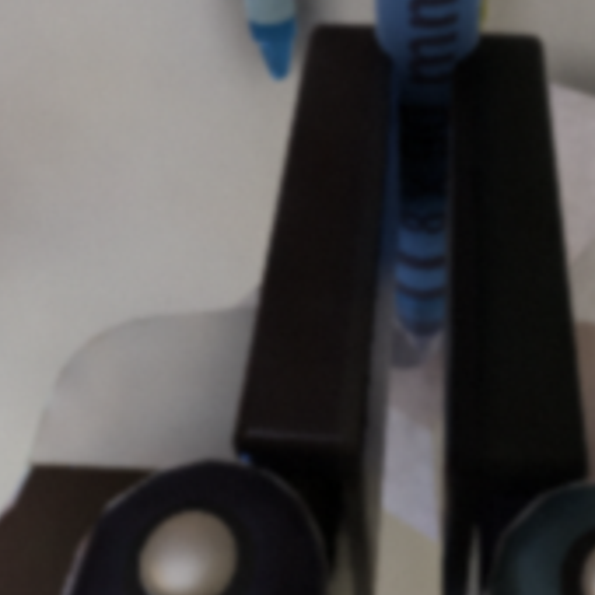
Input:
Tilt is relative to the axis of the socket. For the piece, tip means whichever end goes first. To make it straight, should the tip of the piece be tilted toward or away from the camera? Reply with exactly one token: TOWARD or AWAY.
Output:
TOWARD
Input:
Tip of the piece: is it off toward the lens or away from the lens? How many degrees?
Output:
Away from the lens, 19.2°
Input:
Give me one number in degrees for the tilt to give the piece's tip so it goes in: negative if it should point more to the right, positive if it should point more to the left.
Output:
-1.7°
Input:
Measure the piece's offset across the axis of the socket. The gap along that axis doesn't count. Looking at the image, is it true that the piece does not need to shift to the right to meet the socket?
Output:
Yes
